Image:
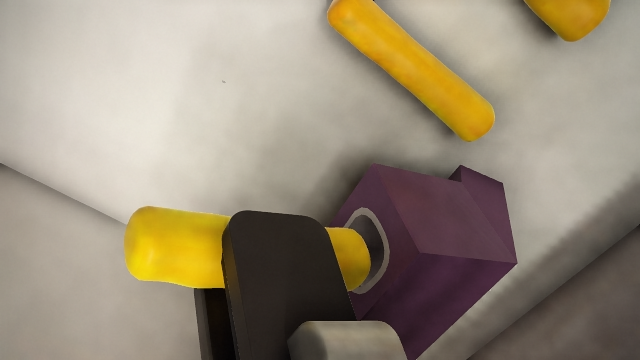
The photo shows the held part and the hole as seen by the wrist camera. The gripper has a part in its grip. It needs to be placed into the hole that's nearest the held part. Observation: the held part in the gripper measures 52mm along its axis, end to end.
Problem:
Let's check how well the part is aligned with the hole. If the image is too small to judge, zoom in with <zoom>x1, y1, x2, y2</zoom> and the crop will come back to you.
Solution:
<zoom>130, 30, 460, 360</zoom>
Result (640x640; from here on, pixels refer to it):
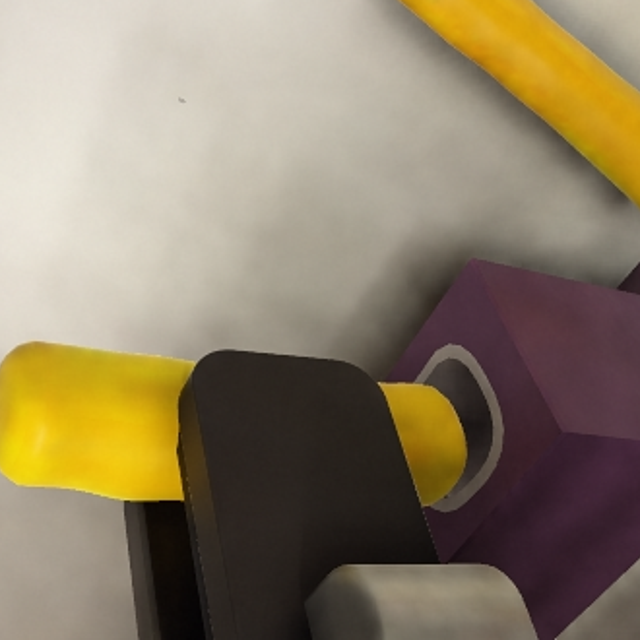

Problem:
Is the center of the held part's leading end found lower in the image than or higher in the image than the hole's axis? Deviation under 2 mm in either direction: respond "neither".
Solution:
lower

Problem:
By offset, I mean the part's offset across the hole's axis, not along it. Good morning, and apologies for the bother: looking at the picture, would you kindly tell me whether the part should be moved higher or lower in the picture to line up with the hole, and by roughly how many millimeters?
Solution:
Higher, by 2.5 mm

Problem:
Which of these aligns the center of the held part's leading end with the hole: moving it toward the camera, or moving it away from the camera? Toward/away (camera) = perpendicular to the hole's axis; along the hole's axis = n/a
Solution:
away

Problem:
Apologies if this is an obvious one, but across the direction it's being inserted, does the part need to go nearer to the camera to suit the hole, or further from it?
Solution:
further

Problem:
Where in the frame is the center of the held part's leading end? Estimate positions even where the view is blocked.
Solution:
[441, 446]

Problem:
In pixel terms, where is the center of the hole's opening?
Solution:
[446, 426]

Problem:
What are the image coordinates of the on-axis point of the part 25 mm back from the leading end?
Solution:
[256, 431]

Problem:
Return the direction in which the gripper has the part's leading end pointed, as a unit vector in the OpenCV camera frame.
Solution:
[0.85, 0.15, 0.51]

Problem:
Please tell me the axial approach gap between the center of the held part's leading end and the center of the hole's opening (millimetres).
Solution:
6.1

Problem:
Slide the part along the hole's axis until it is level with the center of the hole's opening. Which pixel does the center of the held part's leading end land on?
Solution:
[480, 450]
